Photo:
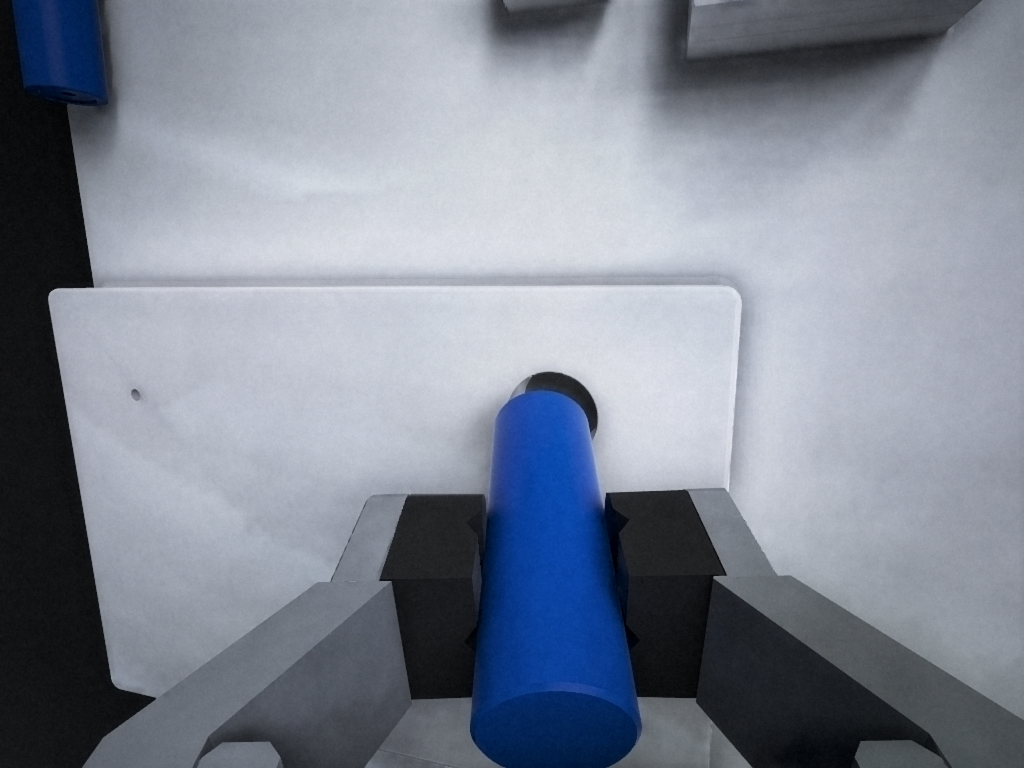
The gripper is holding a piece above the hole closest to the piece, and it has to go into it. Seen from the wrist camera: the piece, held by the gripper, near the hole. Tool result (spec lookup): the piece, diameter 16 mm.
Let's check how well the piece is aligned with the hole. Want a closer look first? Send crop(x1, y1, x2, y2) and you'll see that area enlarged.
crop(160, 248, 680, 768)
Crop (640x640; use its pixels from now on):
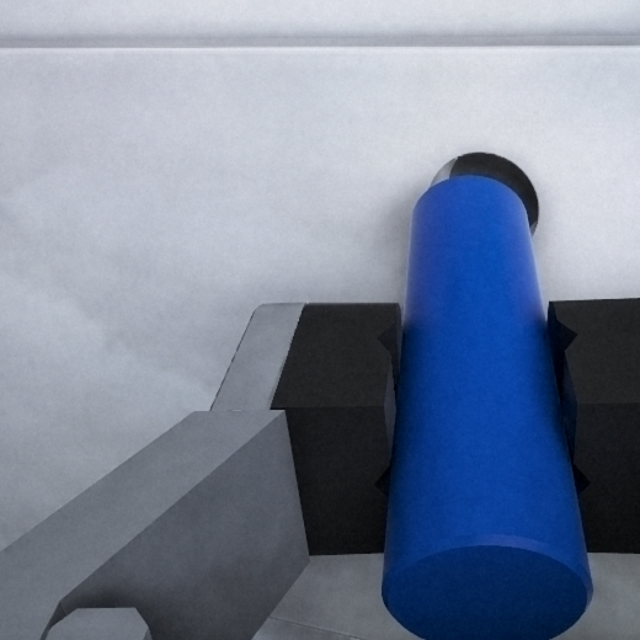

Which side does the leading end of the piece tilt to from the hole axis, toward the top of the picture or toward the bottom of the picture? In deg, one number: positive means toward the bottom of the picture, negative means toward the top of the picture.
-20

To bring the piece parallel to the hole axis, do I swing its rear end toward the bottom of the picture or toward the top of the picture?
up

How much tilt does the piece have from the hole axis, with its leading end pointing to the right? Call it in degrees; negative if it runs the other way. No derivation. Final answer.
-13

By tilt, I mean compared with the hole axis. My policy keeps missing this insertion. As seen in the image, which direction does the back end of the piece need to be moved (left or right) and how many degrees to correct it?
Left, 13 degrees
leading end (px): [469, 223]
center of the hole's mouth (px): [481, 208]
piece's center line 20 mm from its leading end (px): [473, 327]
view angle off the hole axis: 18°
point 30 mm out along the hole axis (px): [426, 277]
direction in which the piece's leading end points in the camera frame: [0.02, -0.51, 0.86]

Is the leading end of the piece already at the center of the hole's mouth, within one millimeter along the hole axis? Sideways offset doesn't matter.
no
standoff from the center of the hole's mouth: 7.9 mm
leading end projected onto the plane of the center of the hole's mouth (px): [480, 209]
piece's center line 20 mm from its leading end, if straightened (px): [430, 271]
